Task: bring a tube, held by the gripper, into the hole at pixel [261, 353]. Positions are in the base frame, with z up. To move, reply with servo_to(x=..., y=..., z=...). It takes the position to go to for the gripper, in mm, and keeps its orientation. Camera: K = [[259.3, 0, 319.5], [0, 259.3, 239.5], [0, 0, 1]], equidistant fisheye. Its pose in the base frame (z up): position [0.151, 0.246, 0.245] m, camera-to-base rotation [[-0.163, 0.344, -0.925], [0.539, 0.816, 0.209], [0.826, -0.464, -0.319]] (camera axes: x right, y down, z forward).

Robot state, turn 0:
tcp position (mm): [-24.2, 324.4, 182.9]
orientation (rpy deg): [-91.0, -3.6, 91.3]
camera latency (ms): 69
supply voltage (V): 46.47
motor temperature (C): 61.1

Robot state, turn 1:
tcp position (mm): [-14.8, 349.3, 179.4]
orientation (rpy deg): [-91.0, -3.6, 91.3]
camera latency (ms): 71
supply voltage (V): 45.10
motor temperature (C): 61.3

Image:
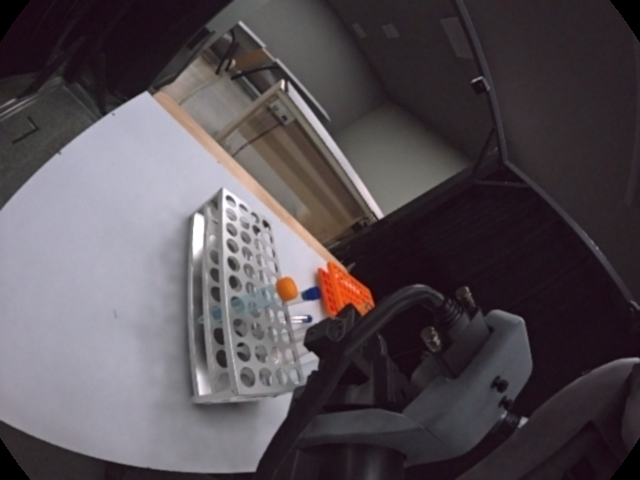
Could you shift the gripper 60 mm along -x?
servo_to(x=-74.8, y=349.3, z=179.4)

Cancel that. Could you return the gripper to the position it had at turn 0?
servo_to(x=-24.2, y=324.4, z=182.9)
